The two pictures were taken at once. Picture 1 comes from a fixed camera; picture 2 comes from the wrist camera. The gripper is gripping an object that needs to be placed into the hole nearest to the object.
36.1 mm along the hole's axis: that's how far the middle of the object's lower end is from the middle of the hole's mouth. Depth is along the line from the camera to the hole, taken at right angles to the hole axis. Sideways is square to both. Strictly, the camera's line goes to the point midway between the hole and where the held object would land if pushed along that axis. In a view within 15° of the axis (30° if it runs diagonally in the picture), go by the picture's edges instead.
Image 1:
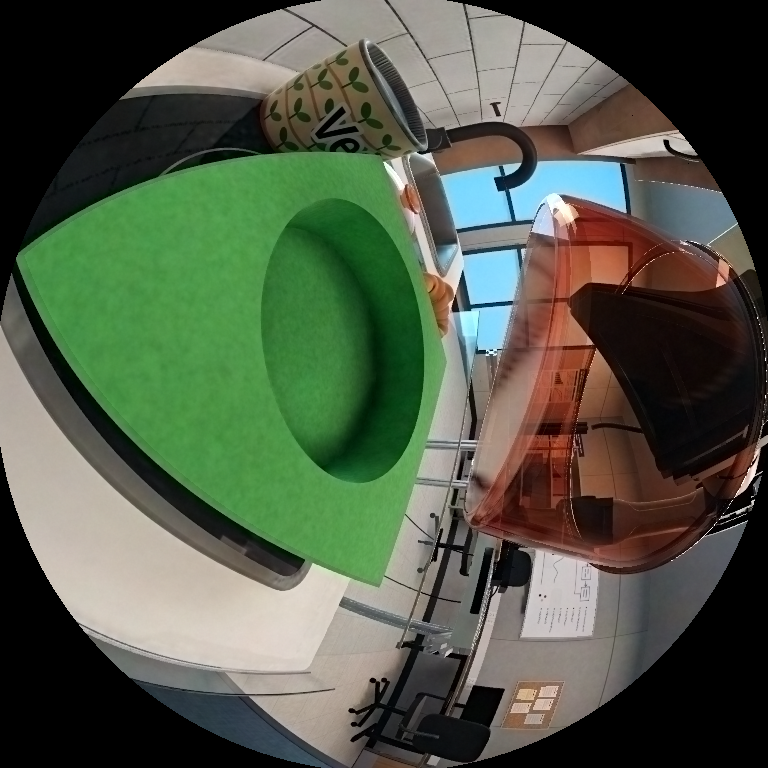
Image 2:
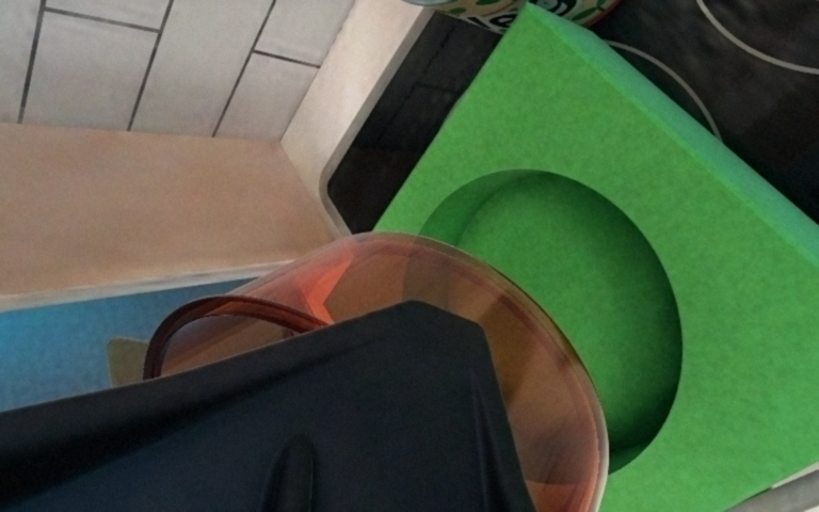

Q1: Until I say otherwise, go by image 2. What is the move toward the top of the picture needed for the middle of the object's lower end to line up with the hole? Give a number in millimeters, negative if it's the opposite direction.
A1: 8

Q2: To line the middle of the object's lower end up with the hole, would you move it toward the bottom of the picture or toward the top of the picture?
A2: up

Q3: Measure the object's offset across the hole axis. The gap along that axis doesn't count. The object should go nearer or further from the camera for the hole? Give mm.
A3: Nearer, 4 mm.

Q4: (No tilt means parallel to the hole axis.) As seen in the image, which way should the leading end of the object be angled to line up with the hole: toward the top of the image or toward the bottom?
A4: bottom

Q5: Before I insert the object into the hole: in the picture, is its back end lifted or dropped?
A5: Dropped
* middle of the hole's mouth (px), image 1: [378, 336]
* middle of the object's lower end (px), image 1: [508, 358]
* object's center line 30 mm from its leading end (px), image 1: [611, 391]
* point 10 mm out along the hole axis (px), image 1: [410, 332]
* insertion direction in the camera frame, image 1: [-0.89, 0.03, 0.46]
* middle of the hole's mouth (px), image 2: [515, 327]
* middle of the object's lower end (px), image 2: [426, 396]
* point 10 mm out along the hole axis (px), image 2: [494, 334]
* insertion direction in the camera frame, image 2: [0.68, -0.09, 0.73]
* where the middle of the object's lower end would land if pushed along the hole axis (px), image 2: [514, 359]
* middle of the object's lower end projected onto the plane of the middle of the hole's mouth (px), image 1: [377, 366]

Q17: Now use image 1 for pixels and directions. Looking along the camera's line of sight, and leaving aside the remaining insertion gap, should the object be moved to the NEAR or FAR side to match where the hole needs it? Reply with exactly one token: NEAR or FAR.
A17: FAR
